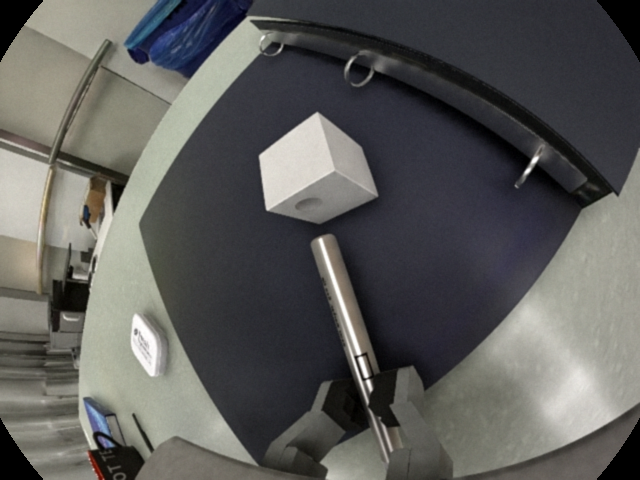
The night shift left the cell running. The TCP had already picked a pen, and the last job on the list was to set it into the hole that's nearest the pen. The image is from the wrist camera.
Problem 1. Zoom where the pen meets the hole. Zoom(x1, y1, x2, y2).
zoom(250, 170, 420, 340)
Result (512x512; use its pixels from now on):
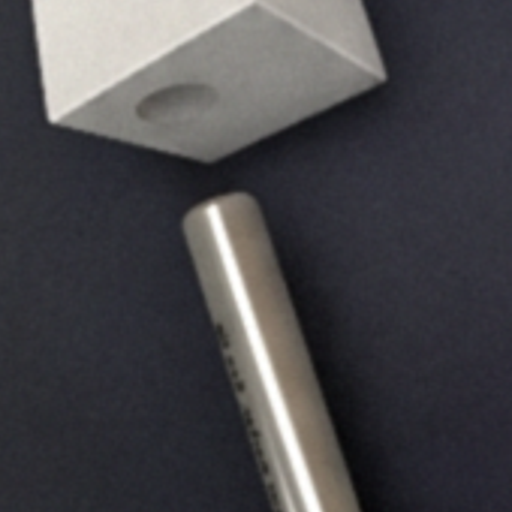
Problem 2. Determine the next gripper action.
Swing the pen's rear end 5 degrees to the left, pivoting on its leading end. Shift the pen 2.3 mm to the left and 1.7 mm further from the camera. Then slide it straight in.
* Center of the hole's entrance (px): [178, 103]
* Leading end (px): [217, 207]
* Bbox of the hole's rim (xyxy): [135, 83, 220, 122]
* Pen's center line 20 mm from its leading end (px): [262, 344]
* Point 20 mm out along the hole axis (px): [206, 231]
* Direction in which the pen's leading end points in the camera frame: [-0.30, -0.91, 0.28]
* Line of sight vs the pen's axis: 74 degrees
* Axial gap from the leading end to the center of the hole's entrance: 17.4 mm
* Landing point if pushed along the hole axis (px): [192, 95]
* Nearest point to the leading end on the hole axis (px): [202, 214]
